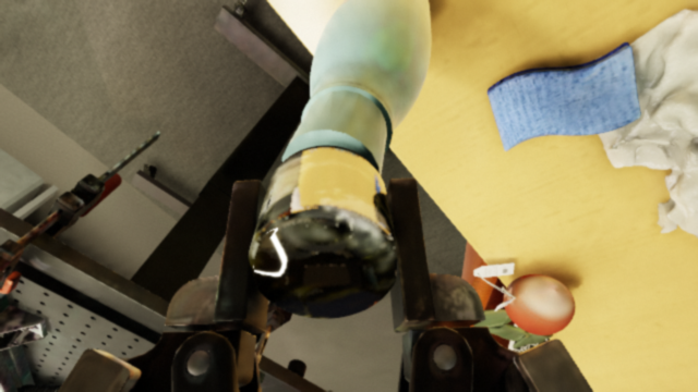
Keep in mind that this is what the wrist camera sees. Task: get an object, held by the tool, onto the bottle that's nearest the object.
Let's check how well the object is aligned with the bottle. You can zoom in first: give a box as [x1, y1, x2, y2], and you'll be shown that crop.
[220, 50, 460, 290]
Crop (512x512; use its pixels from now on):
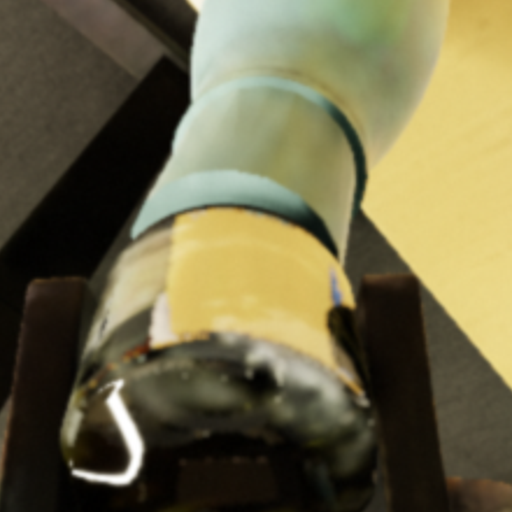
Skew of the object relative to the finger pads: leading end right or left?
left
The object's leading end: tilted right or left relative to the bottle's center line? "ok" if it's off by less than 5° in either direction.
left
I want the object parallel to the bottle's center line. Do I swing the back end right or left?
left
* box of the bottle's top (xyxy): [129, 170, 340, 350]
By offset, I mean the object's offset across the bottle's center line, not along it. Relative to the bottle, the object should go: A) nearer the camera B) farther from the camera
A
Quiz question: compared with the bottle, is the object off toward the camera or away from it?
Away from it
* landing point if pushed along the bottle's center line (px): (233, 297)
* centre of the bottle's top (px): (234, 267)
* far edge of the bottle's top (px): (207, 343)
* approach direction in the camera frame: [0.17, -0.60, 0.78]
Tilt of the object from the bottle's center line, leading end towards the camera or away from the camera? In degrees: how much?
7° away
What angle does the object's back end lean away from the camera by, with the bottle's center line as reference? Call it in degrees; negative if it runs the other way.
-7
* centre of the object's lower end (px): (228, 312)
